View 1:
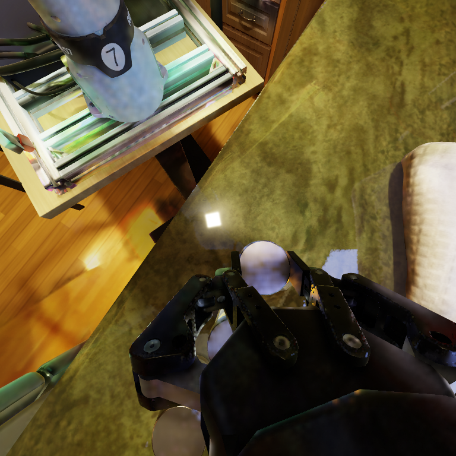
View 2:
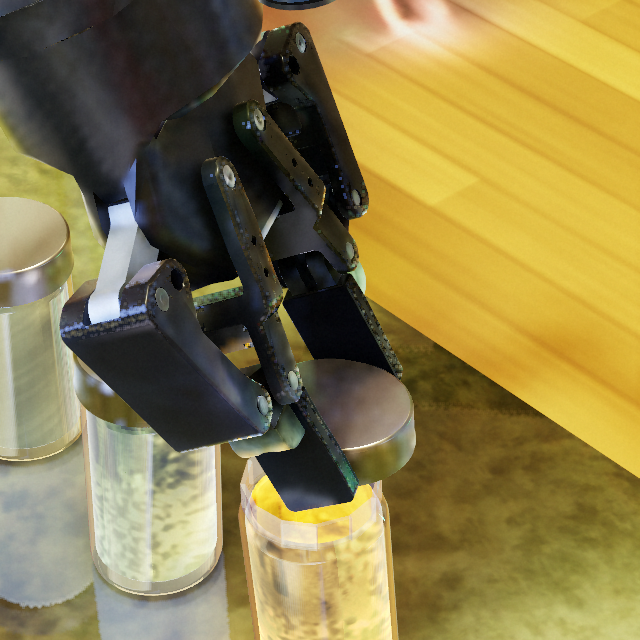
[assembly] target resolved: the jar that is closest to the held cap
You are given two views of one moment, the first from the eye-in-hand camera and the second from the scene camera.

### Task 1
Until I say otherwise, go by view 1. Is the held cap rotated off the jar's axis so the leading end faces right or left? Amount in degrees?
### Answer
3° right
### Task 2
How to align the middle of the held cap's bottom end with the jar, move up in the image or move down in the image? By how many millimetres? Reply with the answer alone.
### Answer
3 mm down
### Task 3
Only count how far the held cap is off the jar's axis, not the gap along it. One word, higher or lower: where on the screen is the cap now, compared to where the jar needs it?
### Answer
higher
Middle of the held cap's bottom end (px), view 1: (261, 265)
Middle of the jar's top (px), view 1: (277, 269)
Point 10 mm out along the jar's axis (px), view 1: (280, 269)
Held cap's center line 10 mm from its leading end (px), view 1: (263, 266)
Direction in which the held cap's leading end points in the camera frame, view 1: [0.05, 0.18, 0.98]
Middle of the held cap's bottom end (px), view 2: (335, 438)
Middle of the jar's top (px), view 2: (311, 478)
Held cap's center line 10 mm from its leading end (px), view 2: (335, 410)
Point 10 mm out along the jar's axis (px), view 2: (310, 451)
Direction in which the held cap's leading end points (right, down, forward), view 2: [-0.01, 0.82, 0.57]
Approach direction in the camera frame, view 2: [0.01, 0.79, 0.62]
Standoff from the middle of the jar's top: 3 mm
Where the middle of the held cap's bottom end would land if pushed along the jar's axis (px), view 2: (335, 446)
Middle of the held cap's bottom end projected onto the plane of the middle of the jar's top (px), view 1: (260, 265)
